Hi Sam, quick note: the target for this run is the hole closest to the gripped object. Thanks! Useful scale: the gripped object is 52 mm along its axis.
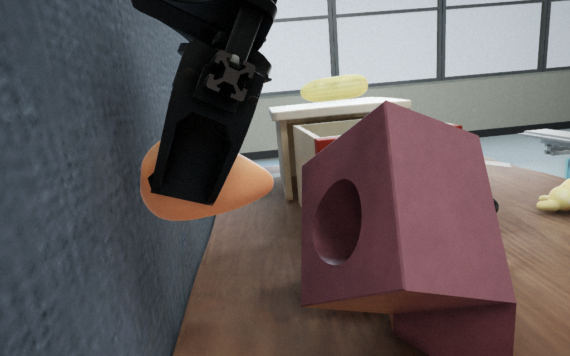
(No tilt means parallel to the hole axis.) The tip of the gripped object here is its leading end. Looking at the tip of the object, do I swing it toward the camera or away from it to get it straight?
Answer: Away

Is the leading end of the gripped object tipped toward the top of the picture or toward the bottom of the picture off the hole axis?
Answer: up

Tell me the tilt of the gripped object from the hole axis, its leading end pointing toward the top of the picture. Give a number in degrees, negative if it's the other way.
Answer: 10

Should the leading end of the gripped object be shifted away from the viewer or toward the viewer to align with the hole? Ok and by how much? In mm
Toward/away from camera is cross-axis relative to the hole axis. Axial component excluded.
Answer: toward, 16.2 mm

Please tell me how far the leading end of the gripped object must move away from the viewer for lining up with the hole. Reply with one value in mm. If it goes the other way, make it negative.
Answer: -16.2

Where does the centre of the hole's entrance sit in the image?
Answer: [335, 222]

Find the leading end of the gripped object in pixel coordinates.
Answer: [273, 182]

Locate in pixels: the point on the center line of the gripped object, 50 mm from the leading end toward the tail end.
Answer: [147, 178]

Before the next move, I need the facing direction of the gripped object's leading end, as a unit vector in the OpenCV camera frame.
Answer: [0.94, 0.04, 0.33]

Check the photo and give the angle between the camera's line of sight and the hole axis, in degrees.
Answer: 57°

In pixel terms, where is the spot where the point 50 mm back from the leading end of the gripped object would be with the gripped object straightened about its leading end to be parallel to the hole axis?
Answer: [151, 155]

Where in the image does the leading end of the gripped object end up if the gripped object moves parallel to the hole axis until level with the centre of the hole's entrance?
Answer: [320, 193]

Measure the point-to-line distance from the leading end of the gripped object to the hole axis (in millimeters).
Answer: 19.4 mm
